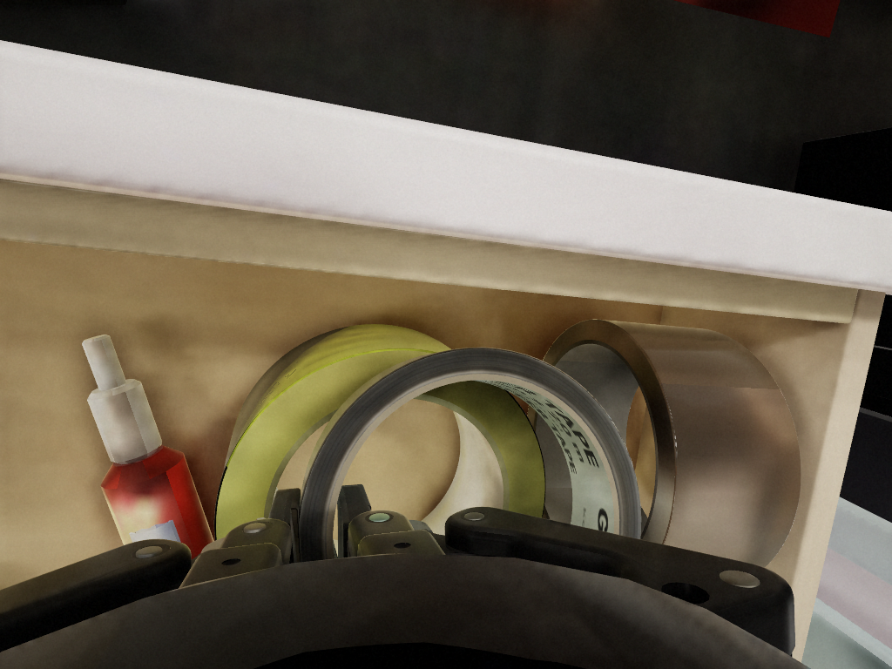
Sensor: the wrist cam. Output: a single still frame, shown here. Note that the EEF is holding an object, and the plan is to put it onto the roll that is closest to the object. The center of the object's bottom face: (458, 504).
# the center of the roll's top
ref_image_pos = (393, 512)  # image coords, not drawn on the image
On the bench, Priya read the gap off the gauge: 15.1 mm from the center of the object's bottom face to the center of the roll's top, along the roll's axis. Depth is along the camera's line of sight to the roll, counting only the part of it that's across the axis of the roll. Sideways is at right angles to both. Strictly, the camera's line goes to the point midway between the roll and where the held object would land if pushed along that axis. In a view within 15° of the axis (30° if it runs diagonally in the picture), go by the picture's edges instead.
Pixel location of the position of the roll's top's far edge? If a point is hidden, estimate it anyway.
(457, 634)

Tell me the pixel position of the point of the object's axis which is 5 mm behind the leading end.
(462, 508)

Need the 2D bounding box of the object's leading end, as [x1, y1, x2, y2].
[299, 351, 596, 665]

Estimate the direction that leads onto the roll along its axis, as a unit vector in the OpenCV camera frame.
[-0.28, -0.18, 0.94]

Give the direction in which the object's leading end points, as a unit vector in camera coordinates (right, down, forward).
[-0.23, 0.08, 0.97]

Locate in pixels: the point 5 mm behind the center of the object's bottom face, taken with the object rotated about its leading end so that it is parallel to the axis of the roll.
(463, 512)

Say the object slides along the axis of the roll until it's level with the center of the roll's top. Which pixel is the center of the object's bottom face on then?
(444, 482)

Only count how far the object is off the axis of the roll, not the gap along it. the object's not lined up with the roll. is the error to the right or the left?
to the right

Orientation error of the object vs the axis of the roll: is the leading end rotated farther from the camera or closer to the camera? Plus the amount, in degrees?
farther, 15°

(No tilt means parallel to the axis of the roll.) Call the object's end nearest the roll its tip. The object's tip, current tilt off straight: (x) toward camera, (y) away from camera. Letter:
y

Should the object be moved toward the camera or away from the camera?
away from the camera

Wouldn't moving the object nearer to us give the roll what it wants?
No
